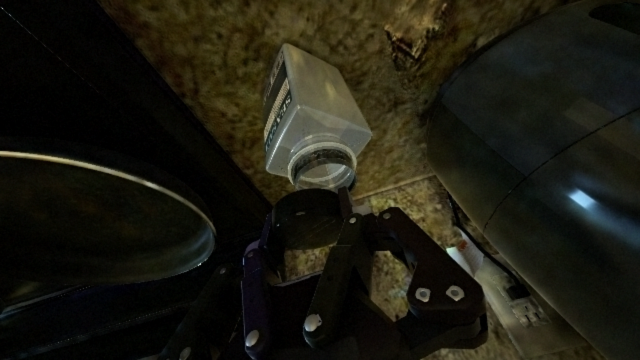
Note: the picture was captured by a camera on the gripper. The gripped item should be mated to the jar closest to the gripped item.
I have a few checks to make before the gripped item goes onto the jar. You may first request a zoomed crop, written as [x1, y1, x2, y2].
[220, 90, 420, 290]
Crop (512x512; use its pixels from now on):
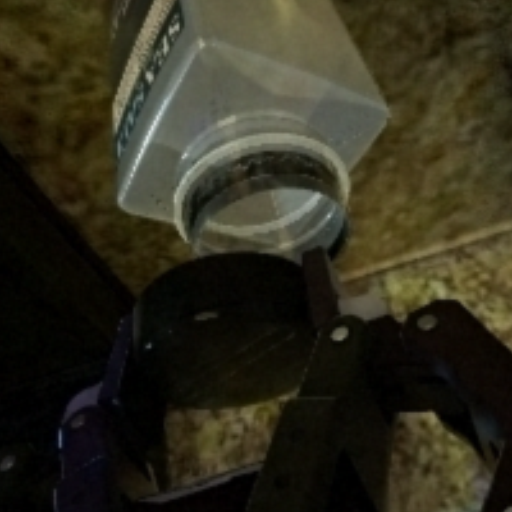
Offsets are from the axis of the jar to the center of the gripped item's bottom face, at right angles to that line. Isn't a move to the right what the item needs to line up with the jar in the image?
Yes
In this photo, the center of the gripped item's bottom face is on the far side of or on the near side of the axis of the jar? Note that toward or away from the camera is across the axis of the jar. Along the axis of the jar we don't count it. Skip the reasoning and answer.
far side
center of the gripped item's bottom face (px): [228, 308]
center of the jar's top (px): [273, 244]
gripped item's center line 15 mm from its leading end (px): [234, 354]
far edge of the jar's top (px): [280, 290]
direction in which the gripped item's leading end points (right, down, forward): [-0.15, -0.75, 0.64]
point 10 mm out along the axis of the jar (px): [280, 271]
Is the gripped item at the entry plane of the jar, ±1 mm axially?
no
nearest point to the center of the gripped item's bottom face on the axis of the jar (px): [281, 275]
